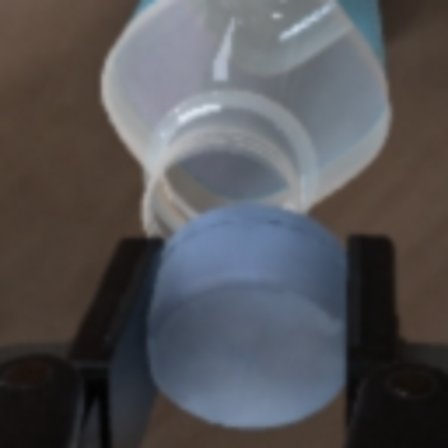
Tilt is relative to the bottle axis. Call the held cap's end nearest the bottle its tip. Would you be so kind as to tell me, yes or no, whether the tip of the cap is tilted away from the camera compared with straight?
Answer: No

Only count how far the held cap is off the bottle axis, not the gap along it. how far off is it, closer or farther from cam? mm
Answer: farther, 1.4 mm

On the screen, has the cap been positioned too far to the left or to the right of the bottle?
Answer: It has been positioned too far to the right.

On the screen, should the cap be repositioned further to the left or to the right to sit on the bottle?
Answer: It should be repositioned further to the left.

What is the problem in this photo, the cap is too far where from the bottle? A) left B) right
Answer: B
